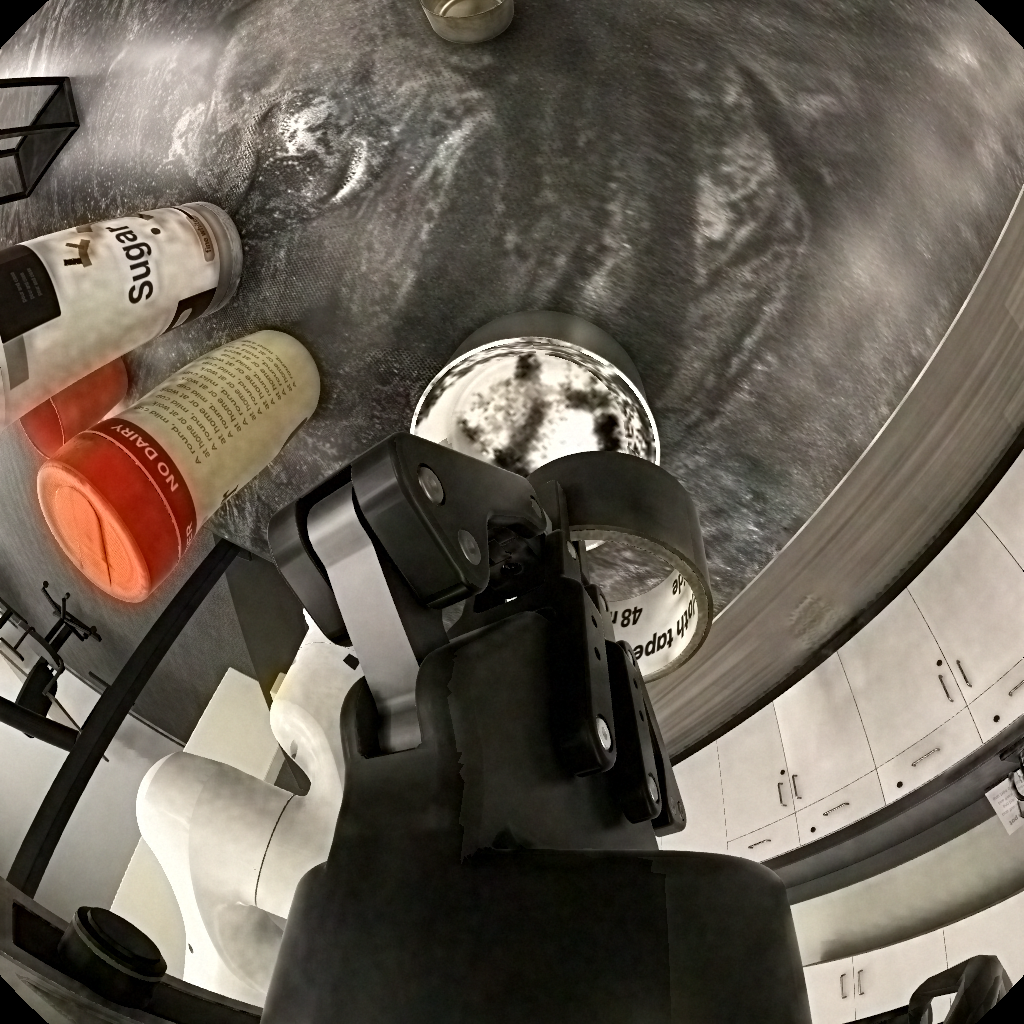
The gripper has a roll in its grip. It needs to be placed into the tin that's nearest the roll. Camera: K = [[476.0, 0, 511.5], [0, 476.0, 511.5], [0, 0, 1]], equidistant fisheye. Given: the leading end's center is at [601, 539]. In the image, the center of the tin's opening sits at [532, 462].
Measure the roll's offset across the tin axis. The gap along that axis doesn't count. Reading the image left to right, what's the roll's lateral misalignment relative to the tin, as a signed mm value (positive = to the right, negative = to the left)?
+33.1 mm
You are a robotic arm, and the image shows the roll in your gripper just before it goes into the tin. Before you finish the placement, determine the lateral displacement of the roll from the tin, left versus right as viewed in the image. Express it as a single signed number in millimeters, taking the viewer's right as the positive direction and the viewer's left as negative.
+33.1 mm
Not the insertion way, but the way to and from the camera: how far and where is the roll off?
21.3 mm too far from the camera
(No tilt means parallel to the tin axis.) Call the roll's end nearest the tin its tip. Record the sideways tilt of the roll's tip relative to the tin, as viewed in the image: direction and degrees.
Right, 4°
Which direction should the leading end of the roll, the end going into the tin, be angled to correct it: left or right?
left
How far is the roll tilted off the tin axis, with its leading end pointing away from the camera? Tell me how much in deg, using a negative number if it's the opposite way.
0
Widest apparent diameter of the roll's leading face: 197 px
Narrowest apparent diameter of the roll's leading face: 157 px
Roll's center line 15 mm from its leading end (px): [599, 561]
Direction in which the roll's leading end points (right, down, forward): [0.19, -0.57, 0.80]
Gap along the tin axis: 27.0 mm
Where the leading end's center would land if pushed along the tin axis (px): [600, 504]
